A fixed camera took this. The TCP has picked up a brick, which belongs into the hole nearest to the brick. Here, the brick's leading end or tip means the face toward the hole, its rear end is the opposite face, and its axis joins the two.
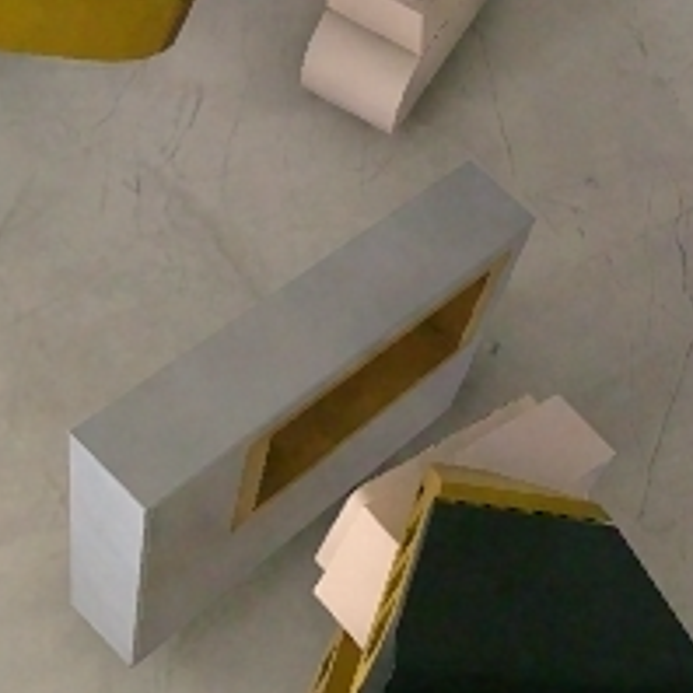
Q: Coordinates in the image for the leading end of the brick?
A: [426, 472]

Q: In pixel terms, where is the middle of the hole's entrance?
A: [374, 388]

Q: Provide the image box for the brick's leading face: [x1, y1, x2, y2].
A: [310, 388, 533, 563]

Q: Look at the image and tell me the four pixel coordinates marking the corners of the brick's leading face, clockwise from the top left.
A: [352, 490], [533, 388], [486, 458], [310, 563]

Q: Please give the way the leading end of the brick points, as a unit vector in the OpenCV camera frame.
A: [-0.67, -0.70, 0.25]

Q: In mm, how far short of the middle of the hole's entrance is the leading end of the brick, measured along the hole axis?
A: 21.2 mm

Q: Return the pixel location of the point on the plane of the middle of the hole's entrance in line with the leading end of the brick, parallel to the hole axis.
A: [358, 407]

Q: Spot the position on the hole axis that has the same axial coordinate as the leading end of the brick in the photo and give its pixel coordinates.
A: [442, 453]

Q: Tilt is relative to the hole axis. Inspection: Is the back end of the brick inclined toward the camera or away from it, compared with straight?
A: The back end is inclined 4° toward the camera.

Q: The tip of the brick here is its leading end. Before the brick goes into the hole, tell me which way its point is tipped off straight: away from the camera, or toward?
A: Away

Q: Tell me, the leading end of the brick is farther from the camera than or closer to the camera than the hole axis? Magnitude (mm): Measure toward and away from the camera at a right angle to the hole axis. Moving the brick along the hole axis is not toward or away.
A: Unclear from this view: probably between 6.0 mm closer and 7.0 mm farther. I'd look again from closer, or from another side.

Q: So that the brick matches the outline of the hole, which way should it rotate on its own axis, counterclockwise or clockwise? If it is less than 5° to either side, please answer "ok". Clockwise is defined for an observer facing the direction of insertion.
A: Counterclockwise

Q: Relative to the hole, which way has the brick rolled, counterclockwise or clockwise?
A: Clockwise

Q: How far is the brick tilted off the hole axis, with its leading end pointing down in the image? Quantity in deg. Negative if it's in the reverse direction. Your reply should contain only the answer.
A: -3

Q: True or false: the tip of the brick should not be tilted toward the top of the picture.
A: True
